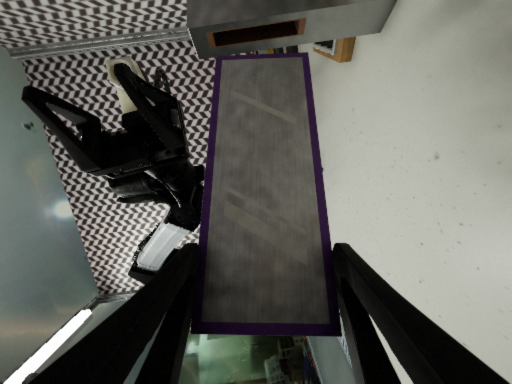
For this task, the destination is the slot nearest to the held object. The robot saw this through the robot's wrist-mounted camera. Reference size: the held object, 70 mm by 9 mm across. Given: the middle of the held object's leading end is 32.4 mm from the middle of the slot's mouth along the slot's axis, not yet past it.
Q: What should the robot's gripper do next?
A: Swing the held object's tail end 7 degrees right and 2 degrees away from the camera, pivoting on its leading end. Shift the held object 0.0019 m away from the camera. Then guide it straight in.
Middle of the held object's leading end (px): (261, 59)
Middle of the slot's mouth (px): (256, 33)
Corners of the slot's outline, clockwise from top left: (212, 32), (299, 19), (297, 34), (215, 46)
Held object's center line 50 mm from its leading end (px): (262, 111)
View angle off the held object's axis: 37 degrees
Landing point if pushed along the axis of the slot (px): (256, 31)
